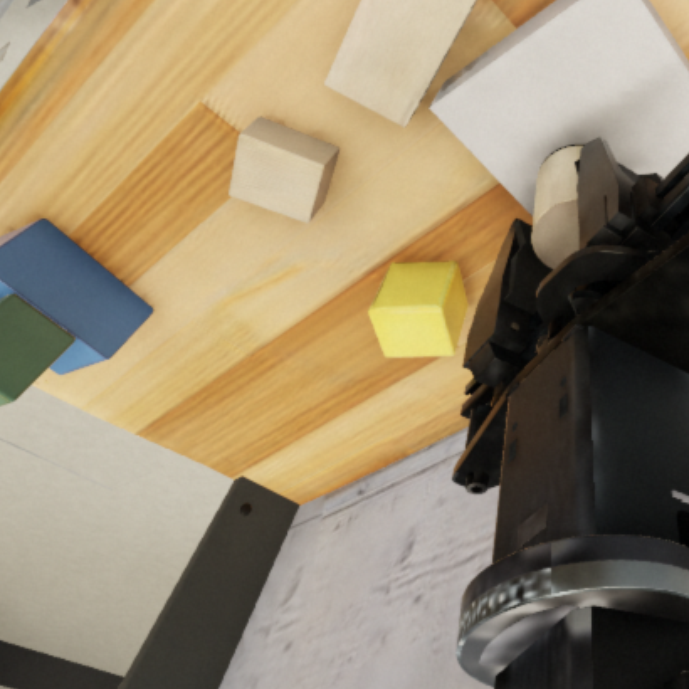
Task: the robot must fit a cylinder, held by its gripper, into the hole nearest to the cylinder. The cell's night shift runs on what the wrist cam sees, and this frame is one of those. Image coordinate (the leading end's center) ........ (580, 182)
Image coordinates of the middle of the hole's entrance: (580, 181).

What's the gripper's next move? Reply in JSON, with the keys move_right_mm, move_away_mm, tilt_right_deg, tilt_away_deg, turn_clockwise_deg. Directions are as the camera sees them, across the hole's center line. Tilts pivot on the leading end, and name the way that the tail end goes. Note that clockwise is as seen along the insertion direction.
{"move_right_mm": 0.2, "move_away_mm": 3.1, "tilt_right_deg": -3, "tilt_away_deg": 1, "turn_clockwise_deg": 0}
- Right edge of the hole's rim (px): (623, 184)
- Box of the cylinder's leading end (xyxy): [536, 145, 623, 217]
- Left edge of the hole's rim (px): (537, 178)
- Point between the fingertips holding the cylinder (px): (576, 202)
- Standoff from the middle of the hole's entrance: 5.6 mm
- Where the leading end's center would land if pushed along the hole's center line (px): (580, 173)
